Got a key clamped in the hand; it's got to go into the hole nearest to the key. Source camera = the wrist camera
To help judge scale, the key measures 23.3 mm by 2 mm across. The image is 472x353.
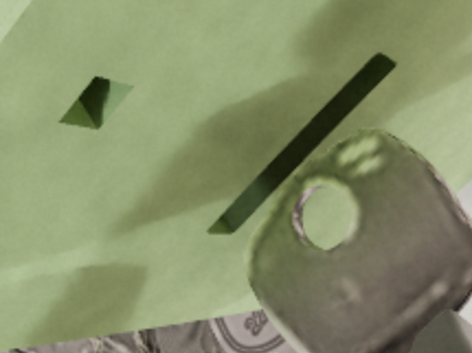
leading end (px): [294, 177]
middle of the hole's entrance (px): [299, 148]
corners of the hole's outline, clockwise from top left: [378, 51], [398, 63], [233, 234], [203, 233]
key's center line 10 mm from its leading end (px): [353, 251]
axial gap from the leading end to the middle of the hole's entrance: 4 mm
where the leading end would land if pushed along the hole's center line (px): [274, 152]
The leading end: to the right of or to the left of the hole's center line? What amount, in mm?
2 mm left
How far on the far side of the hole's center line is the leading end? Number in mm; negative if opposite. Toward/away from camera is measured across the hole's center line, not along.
-4
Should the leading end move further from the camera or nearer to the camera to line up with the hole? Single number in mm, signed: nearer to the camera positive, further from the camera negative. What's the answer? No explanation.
-4
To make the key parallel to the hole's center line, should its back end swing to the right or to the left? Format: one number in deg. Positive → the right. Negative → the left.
1.4
